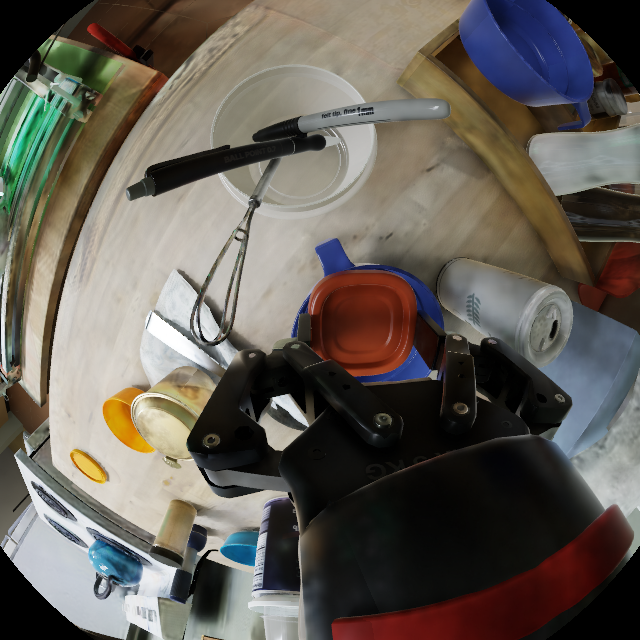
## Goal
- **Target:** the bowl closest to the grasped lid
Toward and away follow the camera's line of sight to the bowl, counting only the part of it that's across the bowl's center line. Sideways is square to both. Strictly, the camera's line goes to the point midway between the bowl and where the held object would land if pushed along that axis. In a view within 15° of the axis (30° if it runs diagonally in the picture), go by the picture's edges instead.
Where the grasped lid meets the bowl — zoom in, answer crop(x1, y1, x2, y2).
crop(240, 120, 590, 470)
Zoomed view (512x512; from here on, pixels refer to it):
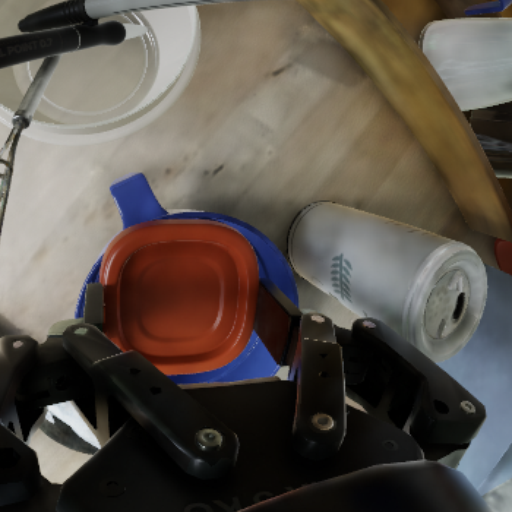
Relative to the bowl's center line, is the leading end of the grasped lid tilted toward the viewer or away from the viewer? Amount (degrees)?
0°
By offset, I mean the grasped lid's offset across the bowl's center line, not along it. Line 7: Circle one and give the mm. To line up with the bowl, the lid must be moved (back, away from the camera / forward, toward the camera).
Back, away from the camera, 17.9 mm
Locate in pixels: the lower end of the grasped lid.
(179, 298)
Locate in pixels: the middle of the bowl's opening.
(192, 330)
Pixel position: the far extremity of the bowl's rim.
(230, 407)
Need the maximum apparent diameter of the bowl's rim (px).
221
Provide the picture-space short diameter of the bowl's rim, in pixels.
196
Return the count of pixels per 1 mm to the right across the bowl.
2.2
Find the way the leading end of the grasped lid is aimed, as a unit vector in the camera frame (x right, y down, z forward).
[-0.04, -0.33, 0.94]
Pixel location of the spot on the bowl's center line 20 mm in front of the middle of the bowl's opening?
(203, 351)
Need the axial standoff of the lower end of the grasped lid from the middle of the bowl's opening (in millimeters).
2.0
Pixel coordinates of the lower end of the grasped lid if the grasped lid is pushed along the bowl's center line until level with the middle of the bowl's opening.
(178, 296)
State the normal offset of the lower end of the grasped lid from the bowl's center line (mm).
17.9
